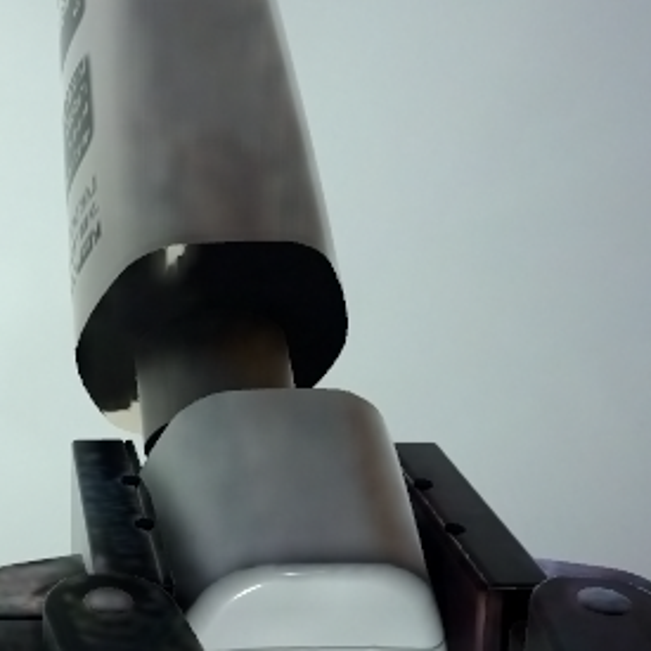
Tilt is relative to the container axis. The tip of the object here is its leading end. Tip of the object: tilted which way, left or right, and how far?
3° to the left

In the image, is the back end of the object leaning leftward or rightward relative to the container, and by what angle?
Rightward, 3°

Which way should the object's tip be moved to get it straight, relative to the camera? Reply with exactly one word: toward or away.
toward

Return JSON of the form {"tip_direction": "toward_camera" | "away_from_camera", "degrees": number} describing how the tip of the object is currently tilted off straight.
{"tip_direction": "away_from_camera", "degrees": 16}

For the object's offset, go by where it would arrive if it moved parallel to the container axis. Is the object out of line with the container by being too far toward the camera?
No

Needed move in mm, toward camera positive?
6 mm

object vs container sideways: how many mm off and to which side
3 mm, right

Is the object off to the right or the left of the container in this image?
The right

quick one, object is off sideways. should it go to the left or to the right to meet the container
to the left
